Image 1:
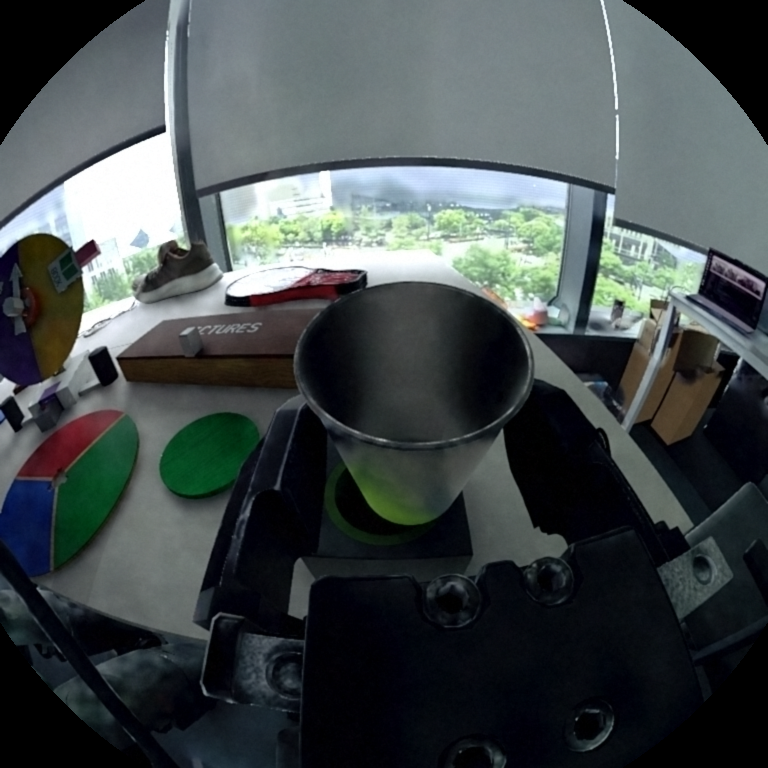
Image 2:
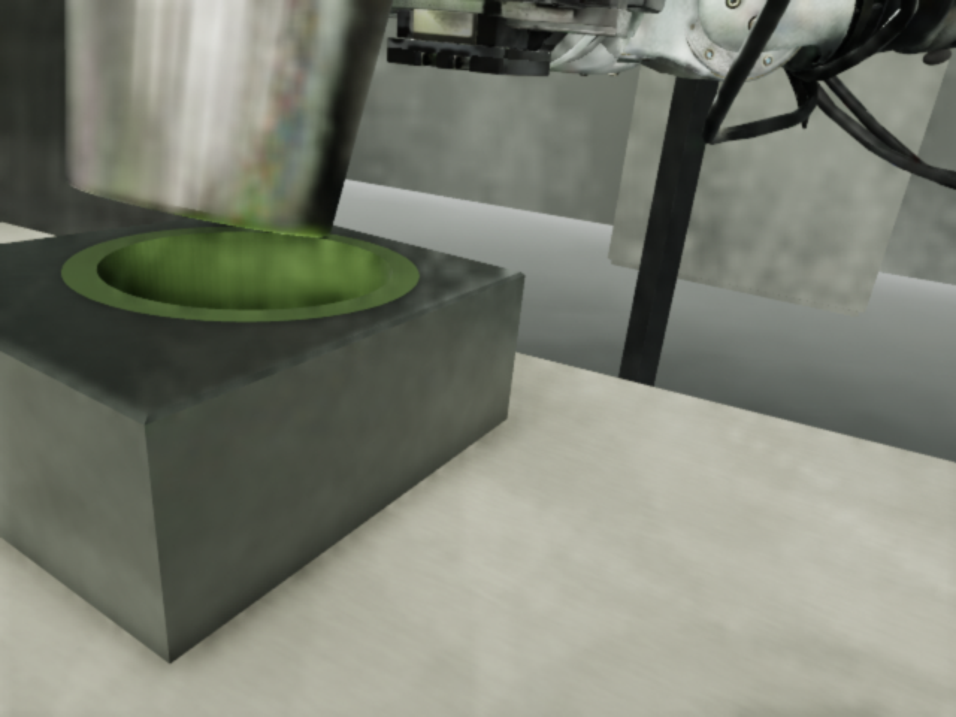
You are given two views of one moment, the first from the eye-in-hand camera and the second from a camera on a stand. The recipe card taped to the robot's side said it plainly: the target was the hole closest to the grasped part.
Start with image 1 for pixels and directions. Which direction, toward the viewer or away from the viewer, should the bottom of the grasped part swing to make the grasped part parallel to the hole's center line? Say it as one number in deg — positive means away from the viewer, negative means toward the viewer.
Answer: -13
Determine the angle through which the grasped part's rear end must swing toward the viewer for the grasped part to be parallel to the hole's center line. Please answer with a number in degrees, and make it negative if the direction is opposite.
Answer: -13
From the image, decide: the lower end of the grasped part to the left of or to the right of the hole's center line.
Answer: Right
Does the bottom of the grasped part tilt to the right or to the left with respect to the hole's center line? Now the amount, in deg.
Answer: 0 degrees
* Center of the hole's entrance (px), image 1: [385, 489]
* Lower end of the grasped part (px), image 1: [410, 479]
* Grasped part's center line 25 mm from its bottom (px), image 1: [411, 453]
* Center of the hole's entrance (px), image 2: [253, 264]
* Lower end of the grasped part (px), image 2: [207, 211]
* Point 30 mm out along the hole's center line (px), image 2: [247, 84]
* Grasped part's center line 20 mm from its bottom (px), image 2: [222, 98]
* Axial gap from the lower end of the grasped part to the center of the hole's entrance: 7.4 mm
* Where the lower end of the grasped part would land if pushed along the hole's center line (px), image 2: [209, 251]
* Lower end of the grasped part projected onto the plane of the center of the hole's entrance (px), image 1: [409, 488]
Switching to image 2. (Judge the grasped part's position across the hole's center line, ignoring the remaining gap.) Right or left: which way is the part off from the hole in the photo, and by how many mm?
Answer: Left, 7.5 mm
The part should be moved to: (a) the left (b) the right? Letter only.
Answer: b
